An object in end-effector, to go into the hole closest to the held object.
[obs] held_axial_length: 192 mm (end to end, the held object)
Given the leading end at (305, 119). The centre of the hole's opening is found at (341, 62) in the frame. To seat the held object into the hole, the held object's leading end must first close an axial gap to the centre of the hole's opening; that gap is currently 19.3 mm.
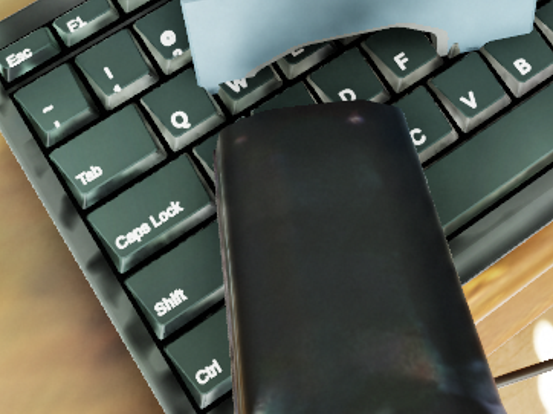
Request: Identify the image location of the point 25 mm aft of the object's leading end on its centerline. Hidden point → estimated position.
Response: (317, 187)
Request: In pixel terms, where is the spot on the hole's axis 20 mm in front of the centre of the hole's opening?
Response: (361, 111)
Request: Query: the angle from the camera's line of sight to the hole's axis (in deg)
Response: 45
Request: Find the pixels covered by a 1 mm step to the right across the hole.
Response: 3.6
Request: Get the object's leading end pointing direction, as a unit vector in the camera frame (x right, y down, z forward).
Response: [-0.08, -0.59, 0.80]
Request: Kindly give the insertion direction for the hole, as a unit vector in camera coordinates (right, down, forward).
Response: [-0.19, -0.64, 0.74]
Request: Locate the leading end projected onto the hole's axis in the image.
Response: (360, 109)
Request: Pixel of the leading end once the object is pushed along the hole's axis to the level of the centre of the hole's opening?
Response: (289, 71)
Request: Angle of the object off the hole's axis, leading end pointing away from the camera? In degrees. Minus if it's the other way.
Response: +6
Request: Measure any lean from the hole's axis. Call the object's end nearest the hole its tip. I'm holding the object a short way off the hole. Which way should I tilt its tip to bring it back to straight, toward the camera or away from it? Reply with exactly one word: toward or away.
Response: toward
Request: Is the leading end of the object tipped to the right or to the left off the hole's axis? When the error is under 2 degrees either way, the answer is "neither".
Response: Right
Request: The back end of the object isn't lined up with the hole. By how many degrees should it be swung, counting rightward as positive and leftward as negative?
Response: +5°
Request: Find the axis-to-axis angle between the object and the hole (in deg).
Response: 8
